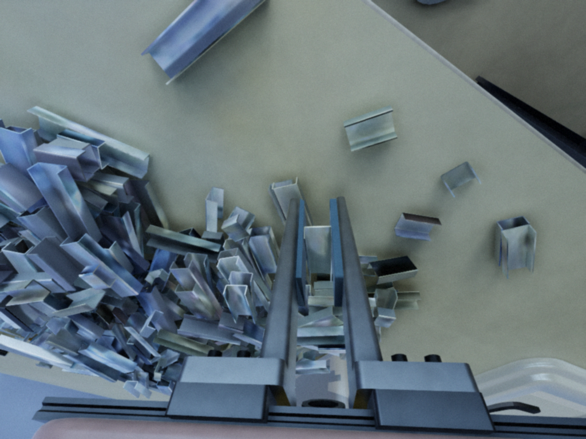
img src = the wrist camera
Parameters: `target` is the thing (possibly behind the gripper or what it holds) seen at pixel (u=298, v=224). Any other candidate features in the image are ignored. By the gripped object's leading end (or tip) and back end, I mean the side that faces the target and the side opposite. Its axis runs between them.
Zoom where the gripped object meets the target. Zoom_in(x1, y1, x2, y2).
zoom_in(230, 130, 400, 300)
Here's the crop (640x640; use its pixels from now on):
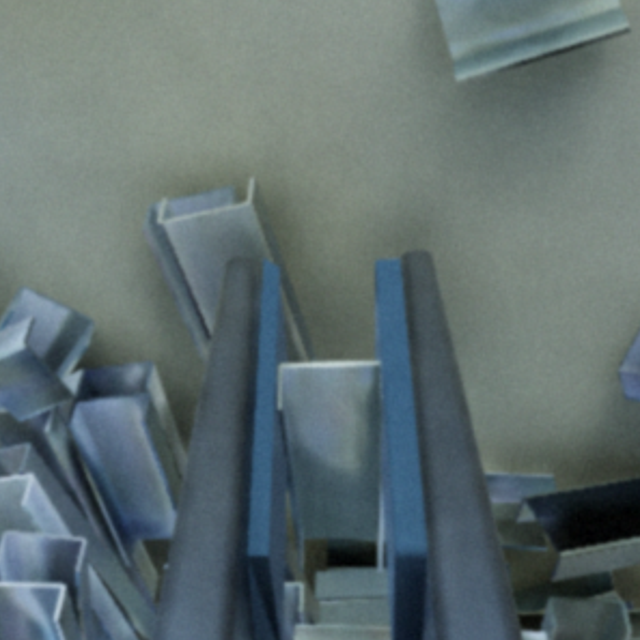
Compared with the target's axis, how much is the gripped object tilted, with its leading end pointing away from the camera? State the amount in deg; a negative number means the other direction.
-15
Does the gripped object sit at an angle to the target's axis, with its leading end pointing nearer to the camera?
Yes
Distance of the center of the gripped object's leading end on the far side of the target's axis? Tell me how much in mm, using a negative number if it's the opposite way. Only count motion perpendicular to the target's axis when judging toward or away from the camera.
8.7
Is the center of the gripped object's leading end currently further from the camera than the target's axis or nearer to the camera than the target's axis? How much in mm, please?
Further, 8.7 mm
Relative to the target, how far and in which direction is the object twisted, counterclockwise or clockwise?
It's twisted 12° clockwise.
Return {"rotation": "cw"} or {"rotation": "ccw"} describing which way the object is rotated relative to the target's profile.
{"rotation": "cw"}
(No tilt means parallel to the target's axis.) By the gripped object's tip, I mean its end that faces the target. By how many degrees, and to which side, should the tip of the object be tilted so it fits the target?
3° to the right
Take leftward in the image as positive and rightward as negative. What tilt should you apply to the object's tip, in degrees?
-3°
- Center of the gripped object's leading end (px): (335, 461)
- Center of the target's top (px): (258, 355)
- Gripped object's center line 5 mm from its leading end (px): (336, 494)
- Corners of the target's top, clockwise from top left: (154, 223), (251, 202), (344, 464), (263, 476)
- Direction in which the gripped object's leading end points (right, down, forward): [0.03, -0.83, 0.56]
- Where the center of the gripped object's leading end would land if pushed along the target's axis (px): (336, 404)
